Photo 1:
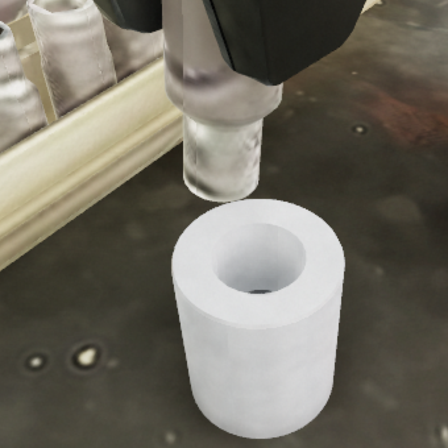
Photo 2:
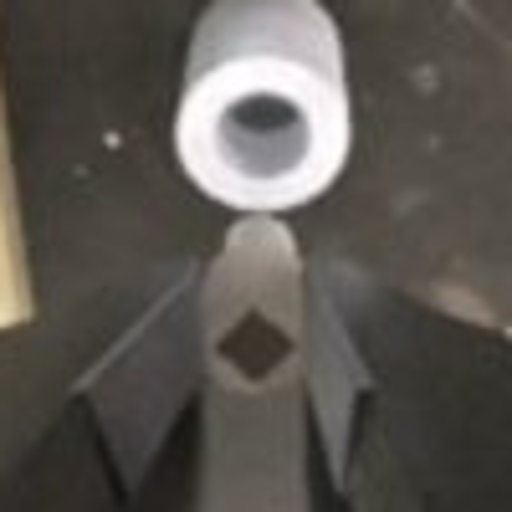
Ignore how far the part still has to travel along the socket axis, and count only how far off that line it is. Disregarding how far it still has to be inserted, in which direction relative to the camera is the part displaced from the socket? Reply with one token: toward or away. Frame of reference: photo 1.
toward

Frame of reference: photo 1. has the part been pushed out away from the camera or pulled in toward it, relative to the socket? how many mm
pulled in toward the camera, 4 mm

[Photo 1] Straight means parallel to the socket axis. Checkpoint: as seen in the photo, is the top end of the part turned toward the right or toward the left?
right

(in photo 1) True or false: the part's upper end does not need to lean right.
true

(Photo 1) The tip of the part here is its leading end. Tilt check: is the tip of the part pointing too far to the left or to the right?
left

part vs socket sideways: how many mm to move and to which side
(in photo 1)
4 mm, right

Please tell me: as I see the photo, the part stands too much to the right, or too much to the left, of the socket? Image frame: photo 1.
Too much to the left

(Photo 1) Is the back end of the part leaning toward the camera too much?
No

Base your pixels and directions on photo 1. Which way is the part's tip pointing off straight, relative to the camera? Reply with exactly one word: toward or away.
toward
